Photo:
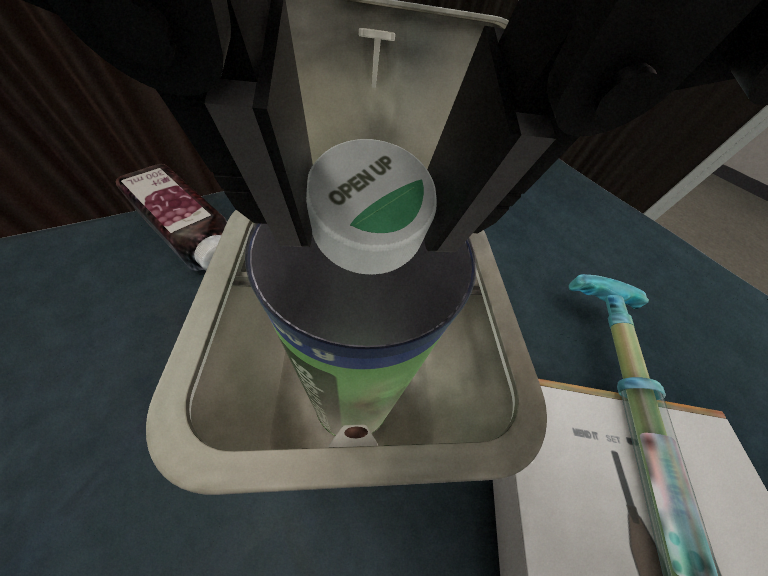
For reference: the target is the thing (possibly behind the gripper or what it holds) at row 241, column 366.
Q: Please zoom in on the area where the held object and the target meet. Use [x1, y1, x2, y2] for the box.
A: [170, 90, 550, 470]
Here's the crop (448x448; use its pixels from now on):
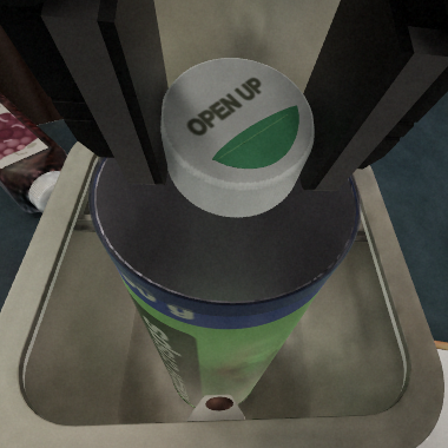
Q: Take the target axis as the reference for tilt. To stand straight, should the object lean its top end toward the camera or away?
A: away
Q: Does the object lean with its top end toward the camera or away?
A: toward
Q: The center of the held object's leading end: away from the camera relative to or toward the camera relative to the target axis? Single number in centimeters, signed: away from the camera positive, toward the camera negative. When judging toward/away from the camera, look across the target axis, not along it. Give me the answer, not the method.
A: 0.0
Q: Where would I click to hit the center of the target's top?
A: [231, 178]
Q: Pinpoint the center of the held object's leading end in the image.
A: [234, 156]
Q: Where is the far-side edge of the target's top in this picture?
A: [238, 101]
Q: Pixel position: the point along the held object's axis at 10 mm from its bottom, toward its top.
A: [238, 129]
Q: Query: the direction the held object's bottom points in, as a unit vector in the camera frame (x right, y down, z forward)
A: [-0.13, 0.32, 0.94]
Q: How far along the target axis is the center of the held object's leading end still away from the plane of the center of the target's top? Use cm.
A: 0.7 cm
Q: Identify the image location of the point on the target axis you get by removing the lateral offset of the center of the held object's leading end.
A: [233, 155]
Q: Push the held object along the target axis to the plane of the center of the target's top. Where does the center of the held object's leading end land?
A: [232, 178]
